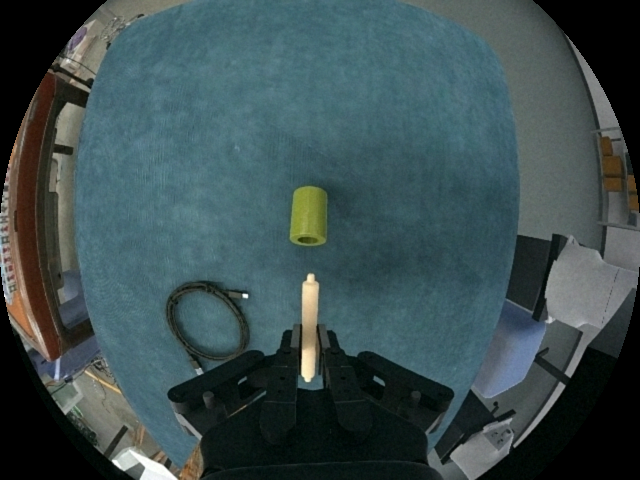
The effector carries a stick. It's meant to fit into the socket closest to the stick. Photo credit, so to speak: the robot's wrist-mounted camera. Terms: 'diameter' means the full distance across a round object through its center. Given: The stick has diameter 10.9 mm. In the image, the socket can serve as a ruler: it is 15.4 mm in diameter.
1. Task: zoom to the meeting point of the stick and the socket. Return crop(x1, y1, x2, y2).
crop(230, 190, 370, 330)
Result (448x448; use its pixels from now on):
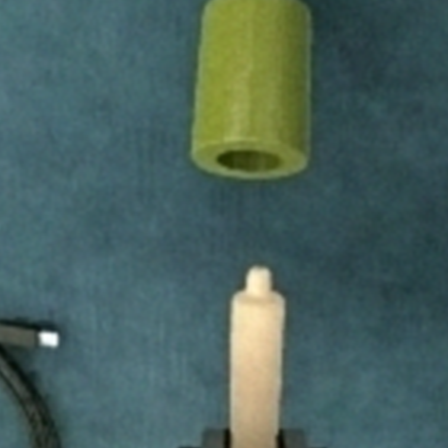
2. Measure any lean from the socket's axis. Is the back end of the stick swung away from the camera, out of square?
Yes
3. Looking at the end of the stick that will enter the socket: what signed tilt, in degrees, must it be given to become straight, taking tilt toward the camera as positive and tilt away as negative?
-29°
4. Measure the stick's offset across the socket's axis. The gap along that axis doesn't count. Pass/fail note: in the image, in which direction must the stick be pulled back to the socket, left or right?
Left
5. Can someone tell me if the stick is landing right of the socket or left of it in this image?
It's landing right of it.
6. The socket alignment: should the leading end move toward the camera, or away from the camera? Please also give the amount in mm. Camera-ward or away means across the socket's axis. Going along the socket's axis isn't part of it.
Hard to tell from this view: somewhere between 1 mm away and 11 mm away. A closer look or another angle would help.
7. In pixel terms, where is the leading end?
(259, 269)
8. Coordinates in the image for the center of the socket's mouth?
(249, 161)
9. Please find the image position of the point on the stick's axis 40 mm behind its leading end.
(253, 432)
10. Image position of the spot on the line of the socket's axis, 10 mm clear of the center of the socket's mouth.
(247, 203)
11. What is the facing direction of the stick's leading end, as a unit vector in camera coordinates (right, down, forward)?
[0.05, -0.98, -0.17]
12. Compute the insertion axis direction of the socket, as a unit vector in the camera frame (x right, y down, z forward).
[0.03, -0.95, 0.32]
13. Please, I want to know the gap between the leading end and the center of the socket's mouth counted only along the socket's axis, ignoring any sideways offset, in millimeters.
26 mm
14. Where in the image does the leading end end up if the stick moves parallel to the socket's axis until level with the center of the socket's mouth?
(263, 153)
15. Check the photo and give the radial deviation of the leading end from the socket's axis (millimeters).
6 mm
